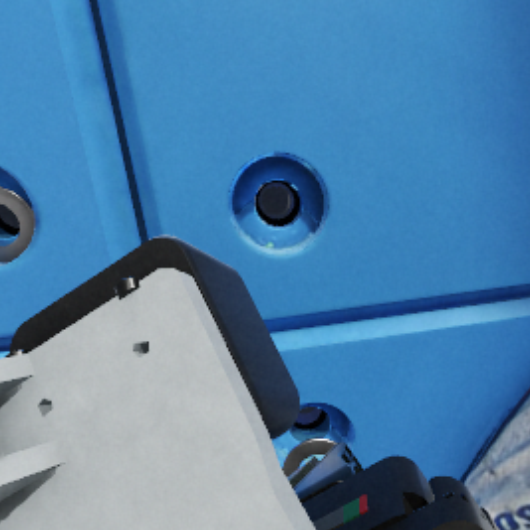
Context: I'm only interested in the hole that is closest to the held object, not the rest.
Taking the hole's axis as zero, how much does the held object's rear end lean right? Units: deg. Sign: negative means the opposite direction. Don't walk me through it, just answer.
-3
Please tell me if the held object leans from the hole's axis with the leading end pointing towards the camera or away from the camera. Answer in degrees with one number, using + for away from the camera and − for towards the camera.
+10
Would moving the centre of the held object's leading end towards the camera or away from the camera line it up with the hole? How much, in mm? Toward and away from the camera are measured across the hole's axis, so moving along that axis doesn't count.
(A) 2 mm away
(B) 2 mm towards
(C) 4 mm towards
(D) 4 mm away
A
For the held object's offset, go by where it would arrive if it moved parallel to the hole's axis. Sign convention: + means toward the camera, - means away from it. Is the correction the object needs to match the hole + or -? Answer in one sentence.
The correction is -.
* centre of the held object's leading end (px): (318, 472)
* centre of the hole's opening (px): (313, 441)
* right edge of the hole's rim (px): (354, 432)
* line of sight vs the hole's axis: 31 degrees
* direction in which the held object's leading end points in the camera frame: [-0.09, -0.11, 0.99]
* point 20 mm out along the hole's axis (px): (317, 465)
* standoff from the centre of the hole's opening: 27 mm
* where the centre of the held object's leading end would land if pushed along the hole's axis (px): (312, 438)
